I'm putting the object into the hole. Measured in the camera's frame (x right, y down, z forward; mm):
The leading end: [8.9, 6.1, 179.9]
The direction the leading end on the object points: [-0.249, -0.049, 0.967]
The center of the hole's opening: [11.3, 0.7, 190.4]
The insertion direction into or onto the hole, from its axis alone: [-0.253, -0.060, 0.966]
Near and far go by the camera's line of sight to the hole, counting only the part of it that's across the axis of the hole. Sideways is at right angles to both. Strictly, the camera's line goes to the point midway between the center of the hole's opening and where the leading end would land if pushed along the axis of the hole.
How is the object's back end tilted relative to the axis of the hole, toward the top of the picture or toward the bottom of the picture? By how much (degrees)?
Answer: 1° up
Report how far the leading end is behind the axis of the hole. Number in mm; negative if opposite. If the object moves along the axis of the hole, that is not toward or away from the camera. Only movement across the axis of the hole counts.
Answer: -4
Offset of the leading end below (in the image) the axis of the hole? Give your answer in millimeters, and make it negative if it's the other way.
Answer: 6
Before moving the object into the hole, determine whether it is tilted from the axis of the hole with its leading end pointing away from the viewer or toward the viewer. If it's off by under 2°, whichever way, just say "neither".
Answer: neither
